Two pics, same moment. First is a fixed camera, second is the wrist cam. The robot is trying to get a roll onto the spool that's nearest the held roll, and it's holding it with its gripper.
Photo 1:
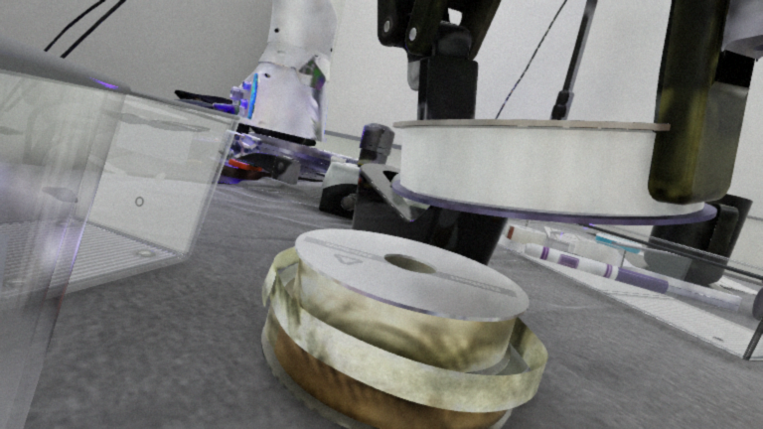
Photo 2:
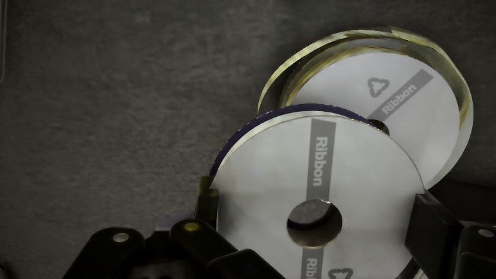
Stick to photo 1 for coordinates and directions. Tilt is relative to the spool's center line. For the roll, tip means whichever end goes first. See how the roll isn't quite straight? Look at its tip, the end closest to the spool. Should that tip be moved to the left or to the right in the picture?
Left
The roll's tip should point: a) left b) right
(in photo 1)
a
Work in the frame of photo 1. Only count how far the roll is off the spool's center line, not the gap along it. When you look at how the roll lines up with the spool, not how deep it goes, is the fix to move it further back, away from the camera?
Yes
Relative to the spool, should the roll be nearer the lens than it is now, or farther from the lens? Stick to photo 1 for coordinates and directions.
Farther
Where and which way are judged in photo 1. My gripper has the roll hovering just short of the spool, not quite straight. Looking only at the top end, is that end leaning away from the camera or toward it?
Toward the camera.
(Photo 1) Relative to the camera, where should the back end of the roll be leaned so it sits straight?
Away from the camera
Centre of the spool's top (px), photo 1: (410, 262)
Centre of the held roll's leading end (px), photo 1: (531, 194)
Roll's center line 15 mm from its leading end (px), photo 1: (537, 143)
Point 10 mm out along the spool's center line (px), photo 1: (417, 236)
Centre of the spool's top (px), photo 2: (368, 138)
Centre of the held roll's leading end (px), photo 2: (305, 200)
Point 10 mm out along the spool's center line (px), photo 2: (373, 149)
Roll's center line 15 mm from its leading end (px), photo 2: (312, 218)
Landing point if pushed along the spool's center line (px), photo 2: (299, 157)
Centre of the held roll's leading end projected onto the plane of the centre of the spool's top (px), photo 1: (500, 300)
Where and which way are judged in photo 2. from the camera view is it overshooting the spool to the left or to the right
to the left
